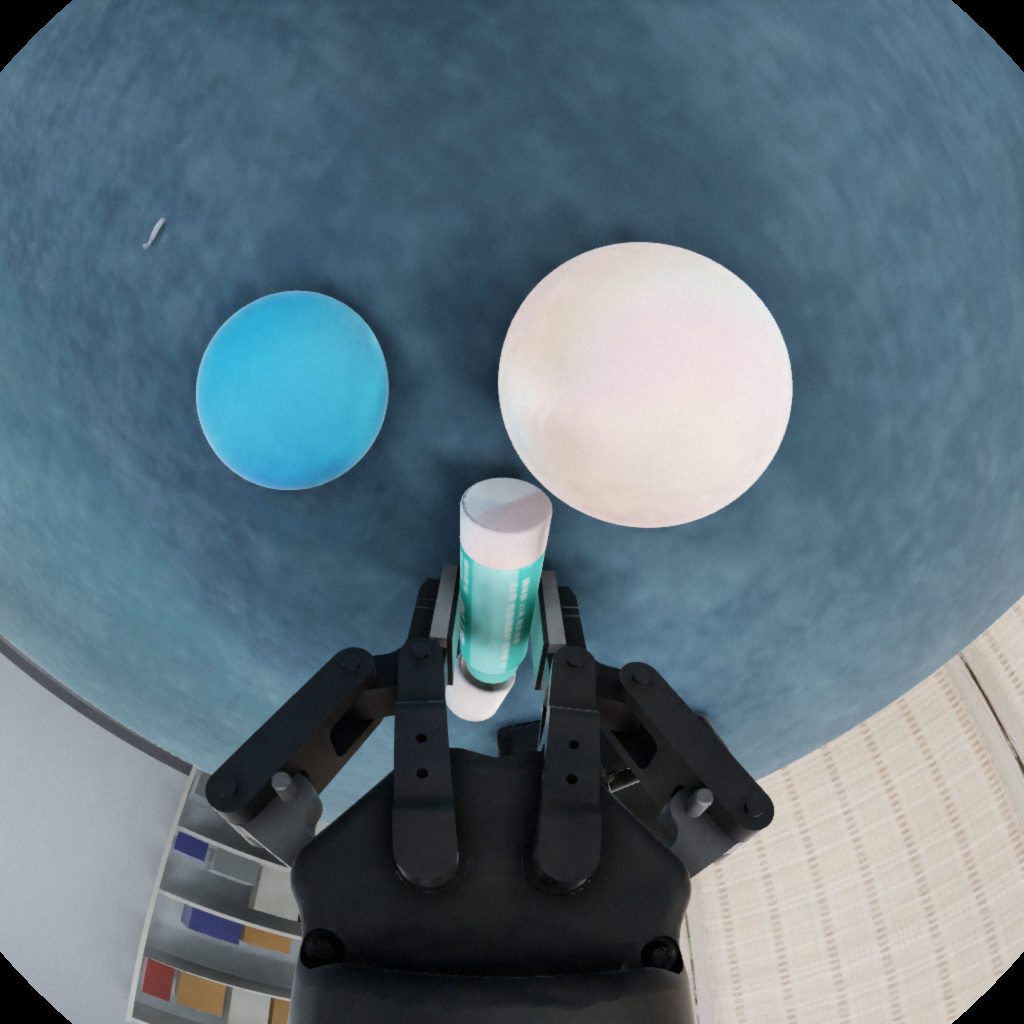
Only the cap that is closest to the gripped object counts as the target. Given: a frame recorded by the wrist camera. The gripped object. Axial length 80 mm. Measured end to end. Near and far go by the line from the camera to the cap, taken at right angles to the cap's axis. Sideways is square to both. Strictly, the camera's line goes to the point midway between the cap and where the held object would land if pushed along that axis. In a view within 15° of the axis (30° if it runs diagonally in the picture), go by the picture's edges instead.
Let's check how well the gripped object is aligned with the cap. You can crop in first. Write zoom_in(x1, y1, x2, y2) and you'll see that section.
zoom_in(430, 470, 680, 720)
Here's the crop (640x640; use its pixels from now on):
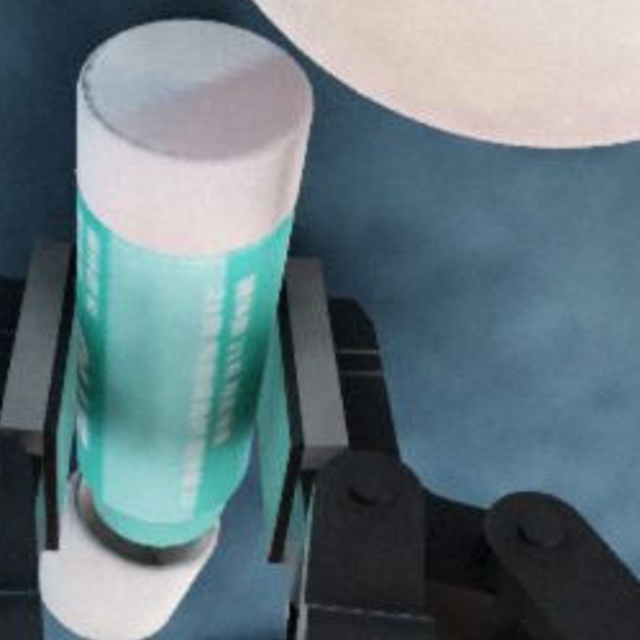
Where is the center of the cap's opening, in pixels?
(145, 507)
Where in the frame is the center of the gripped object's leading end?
(158, 489)
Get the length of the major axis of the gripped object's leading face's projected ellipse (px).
135 px
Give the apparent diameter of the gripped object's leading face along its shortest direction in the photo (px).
111 px
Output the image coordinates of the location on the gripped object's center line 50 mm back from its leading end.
(179, 271)
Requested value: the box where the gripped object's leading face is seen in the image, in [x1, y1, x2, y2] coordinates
[91, 434, 226, 547]
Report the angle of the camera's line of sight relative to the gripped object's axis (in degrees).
33°
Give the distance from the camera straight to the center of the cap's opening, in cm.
19.6 cm
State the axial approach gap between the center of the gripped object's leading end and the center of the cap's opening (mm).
8.6 mm
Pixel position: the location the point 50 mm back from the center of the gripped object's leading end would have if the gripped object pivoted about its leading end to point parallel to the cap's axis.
(274, 268)
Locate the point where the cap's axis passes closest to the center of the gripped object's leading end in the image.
(161, 478)
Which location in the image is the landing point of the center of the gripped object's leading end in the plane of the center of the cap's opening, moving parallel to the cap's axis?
(143, 518)
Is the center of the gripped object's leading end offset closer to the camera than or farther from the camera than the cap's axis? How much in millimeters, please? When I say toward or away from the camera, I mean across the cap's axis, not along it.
closer, 2.2 mm
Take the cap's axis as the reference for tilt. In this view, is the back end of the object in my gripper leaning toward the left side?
Yes
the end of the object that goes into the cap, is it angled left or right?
right
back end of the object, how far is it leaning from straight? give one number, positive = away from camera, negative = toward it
-8°
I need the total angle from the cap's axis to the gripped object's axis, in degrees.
15°
